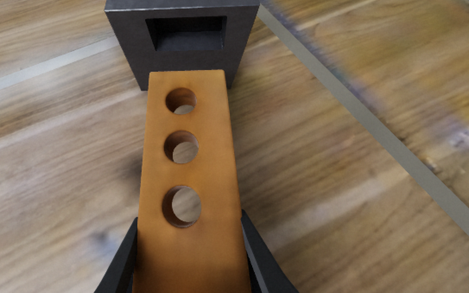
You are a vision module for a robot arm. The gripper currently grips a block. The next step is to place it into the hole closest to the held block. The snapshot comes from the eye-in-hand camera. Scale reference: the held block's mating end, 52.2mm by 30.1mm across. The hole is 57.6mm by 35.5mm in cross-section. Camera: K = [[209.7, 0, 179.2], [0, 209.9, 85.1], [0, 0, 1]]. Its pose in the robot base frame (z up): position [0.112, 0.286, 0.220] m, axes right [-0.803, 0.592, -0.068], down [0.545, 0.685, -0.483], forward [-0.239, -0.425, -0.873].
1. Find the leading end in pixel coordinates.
[188, 81]

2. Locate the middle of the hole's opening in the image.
[187, 35]

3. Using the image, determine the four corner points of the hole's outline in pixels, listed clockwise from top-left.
[144, 18], [230, 15], [223, 49], [153, 51]

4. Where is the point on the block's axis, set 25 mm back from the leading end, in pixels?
[189, 113]

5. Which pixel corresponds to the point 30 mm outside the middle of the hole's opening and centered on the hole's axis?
[188, 69]

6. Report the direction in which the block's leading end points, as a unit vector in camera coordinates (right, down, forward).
[0.01, -0.88, 0.47]

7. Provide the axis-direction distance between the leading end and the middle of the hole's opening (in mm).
31.3

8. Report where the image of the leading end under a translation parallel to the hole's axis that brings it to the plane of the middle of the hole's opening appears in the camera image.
[188, 47]

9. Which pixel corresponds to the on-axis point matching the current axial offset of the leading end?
[188, 70]

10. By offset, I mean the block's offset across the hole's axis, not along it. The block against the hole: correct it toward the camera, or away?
toward the camera

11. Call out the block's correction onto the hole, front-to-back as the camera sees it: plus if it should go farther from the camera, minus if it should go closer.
-13.5 mm

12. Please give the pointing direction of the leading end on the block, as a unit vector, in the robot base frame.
[-0.60, -0.80, 0.01]

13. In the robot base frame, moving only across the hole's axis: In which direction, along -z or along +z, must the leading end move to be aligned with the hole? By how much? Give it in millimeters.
13.5 mm +z

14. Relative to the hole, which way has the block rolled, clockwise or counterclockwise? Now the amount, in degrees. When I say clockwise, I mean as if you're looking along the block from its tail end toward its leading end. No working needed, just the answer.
1° counterclockwise

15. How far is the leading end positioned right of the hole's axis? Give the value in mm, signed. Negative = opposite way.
0.1

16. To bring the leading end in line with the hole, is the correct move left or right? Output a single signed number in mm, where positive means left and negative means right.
0.1

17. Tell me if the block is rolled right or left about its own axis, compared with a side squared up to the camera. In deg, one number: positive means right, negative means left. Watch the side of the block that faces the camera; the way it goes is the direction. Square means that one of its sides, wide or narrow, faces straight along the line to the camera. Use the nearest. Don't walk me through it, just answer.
-2

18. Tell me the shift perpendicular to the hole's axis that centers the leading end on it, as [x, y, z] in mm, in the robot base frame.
[-0.2, 0.1, 13.5]

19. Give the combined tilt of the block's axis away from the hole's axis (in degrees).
1
